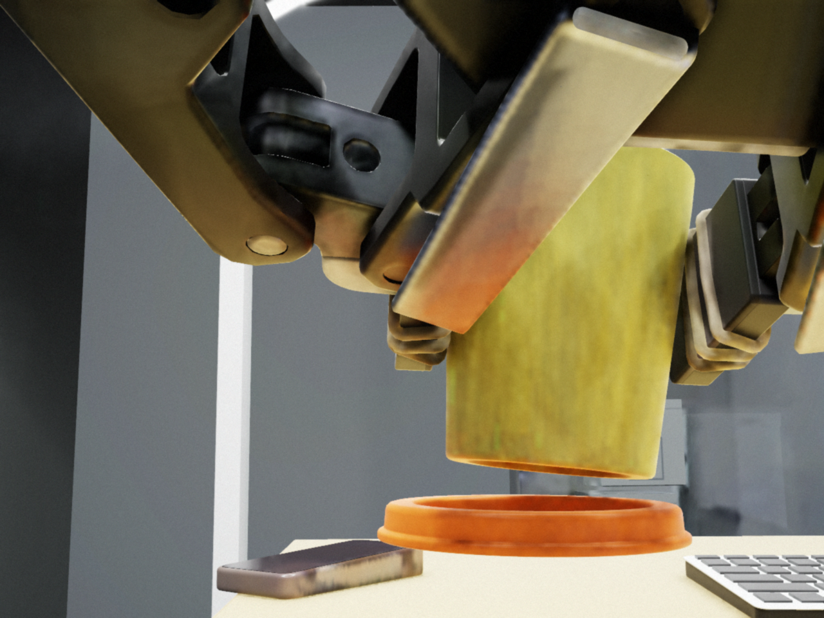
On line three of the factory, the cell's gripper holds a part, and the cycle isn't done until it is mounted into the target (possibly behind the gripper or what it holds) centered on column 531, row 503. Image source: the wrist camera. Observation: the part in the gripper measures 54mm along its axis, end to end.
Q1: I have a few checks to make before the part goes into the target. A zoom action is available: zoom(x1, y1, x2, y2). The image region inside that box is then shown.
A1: zoom(300, 138, 780, 618)
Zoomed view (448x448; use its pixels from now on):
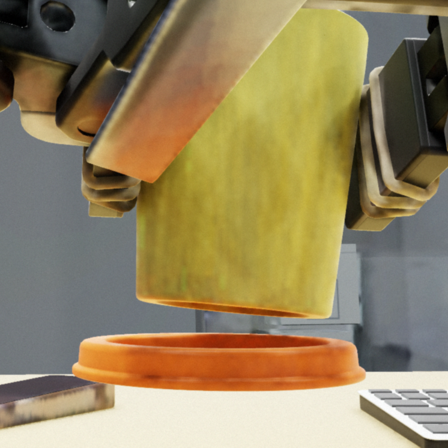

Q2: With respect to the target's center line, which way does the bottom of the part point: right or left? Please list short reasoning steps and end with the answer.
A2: Bottom at (231,309)
30 mm back along its center line: (242,154)
If it were straight, that would be at (227,151)
The difference has a component of 15.5 px right
At about 5.22 px/mm, that's 15.5 / 5.22 = 3.0 mm
Its tail end leans asin(3.0 / 30) = 6° that way, so its bottom points left
=> left

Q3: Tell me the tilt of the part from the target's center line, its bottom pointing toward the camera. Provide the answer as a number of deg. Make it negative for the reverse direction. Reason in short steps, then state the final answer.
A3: Bottom at (231,309)
30 mm back along its center line: (242,154)
If it were straight, that would be at (227,151)
The difference has a component of 1.7 px away from the camera
At about 0.79 px/mm, that's 1.7 / 0.79 = 2.2 mm
Its tail end leans asin(2.2 / 30) = 4° that way, so its bottom points toward the camera
=> 4

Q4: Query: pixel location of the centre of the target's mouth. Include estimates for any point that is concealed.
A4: (215,341)

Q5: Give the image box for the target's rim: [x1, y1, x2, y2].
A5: [109, 334, 327, 348]

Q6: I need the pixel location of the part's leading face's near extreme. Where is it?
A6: (233,305)

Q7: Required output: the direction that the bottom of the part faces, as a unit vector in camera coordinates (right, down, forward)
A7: [-0.10, 0.97, -0.20]

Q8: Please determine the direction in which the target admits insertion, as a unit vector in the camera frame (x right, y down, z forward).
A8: [0.01, 0.99, -0.15]

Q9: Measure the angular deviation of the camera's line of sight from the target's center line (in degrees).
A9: 86

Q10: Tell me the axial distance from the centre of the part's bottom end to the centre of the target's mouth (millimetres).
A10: 5.5

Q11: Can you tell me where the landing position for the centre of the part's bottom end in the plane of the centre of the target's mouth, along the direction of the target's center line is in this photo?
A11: (232,339)

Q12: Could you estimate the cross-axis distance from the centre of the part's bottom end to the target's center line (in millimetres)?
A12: 5.3
